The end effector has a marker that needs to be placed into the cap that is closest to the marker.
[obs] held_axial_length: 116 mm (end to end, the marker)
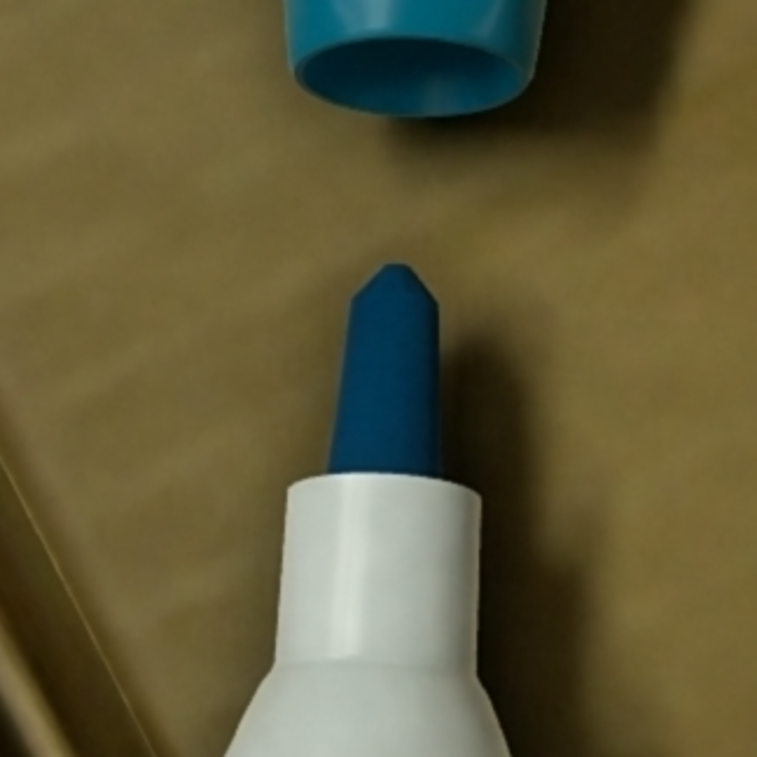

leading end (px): (396, 268)
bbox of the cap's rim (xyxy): [303, 38, 519, 114]
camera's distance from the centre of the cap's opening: 10.0 cm
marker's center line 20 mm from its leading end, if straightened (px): (377, 652)
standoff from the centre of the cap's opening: 0.0089 m

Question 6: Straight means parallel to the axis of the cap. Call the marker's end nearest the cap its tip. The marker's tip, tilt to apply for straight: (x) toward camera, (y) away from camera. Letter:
x

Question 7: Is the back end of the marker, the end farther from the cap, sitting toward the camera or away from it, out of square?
Toward the camera

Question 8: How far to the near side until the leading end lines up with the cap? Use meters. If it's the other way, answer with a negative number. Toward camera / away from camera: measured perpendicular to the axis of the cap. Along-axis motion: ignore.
0.0023

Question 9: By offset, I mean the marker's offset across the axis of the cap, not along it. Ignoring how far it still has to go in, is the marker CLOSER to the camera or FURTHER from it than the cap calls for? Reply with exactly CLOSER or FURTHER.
FURTHER
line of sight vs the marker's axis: 71°
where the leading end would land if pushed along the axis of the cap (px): (404, 93)
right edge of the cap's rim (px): (520, 82)
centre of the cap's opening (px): (410, 78)
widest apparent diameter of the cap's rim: 217 px
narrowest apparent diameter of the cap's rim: 75 px
